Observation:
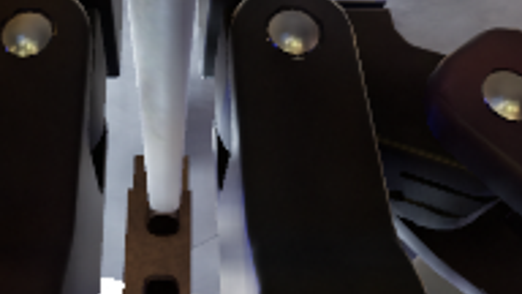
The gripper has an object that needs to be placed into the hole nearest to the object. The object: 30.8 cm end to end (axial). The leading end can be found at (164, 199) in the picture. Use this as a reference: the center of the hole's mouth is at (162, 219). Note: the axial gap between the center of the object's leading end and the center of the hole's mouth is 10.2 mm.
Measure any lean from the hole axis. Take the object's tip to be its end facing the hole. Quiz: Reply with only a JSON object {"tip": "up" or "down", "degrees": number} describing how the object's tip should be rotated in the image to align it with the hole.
{"tip": "up", "degrees": 6.0}

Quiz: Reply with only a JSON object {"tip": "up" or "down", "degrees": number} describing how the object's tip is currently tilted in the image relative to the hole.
{"tip": "down", "degrees": 6.0}

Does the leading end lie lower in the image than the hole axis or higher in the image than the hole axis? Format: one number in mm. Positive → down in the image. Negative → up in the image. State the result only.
-5.3

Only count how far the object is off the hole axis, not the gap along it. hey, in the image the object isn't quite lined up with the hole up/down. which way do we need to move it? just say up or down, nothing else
down

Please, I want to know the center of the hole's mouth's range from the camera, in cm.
25.0 cm

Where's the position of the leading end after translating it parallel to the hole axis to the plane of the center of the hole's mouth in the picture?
(164, 204)

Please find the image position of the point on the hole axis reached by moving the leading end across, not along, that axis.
(162, 215)

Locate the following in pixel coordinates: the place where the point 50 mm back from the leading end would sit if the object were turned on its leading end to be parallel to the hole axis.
(164, 169)
